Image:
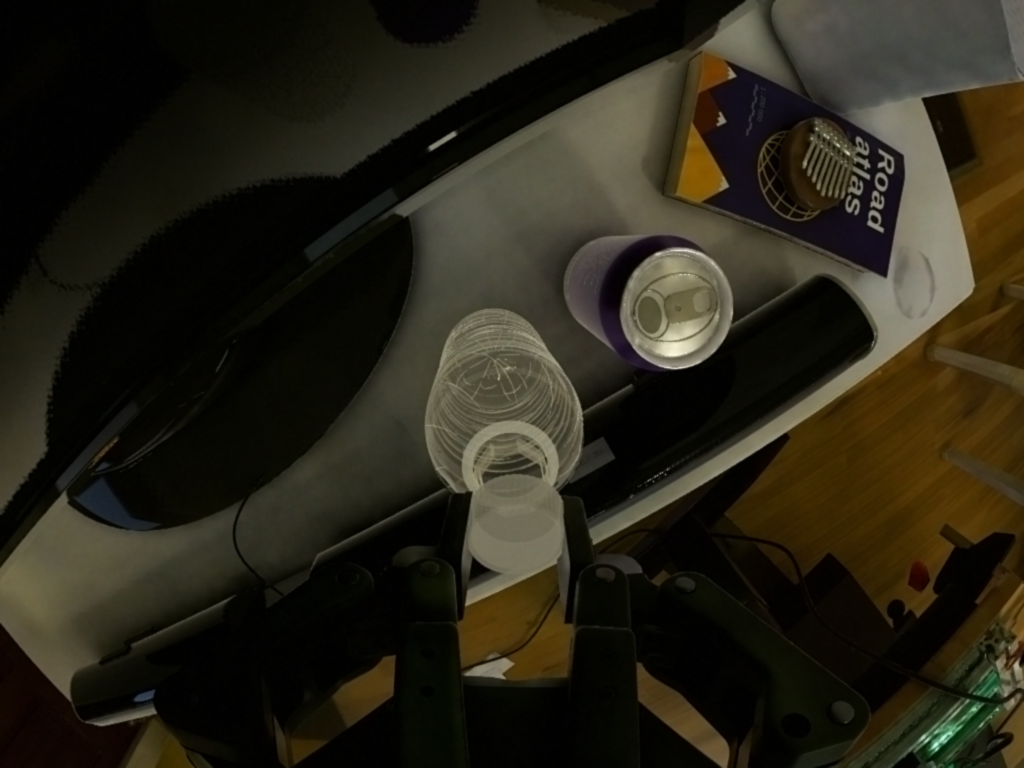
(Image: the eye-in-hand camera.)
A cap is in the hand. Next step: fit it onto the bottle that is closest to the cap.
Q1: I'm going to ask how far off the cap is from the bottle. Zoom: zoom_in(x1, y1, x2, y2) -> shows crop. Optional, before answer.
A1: zoom_in(420, 400, 630, 610)
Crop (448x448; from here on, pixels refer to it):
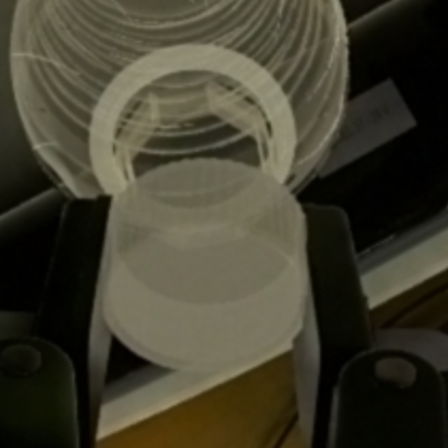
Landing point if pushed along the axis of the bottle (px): [203, 222]
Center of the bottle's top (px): [197, 180]
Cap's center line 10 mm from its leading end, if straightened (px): [211, 276]

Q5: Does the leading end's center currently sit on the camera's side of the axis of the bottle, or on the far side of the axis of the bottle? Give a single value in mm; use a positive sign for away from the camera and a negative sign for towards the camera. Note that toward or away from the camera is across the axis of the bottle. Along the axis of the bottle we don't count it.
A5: 7.1

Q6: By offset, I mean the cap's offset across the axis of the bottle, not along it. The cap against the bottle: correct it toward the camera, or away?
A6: toward the camera

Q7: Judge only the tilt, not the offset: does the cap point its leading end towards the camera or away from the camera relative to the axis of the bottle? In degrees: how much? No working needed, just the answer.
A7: Towards, 9.2°

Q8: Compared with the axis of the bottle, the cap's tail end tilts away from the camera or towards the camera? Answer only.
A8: Away
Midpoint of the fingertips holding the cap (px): [206, 254]
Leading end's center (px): [206, 239]
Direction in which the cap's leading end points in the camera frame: [0.01, -0.43, 0.90]
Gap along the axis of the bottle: 5.0 mm
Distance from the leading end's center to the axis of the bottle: 7.1 mm
